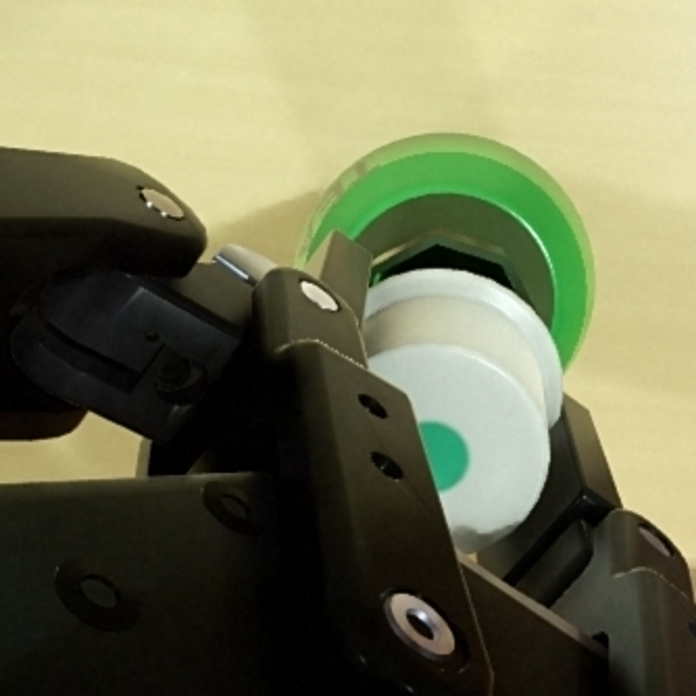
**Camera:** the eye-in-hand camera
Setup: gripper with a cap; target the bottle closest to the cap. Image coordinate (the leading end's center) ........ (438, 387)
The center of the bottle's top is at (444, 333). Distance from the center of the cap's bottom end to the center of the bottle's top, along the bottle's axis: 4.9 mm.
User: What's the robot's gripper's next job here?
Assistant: Swing the cap's rear end 2° right and 11° up in the image, pivoting on its leading end. Shift the cap 1 mm right and 7 mm up in the image. Then slide it straight on.
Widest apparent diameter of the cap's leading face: 247 px
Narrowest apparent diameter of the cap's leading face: 229 px
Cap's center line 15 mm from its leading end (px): (432, 429)
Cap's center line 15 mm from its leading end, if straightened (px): (437, 409)
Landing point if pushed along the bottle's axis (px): (438, 380)
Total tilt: 11°
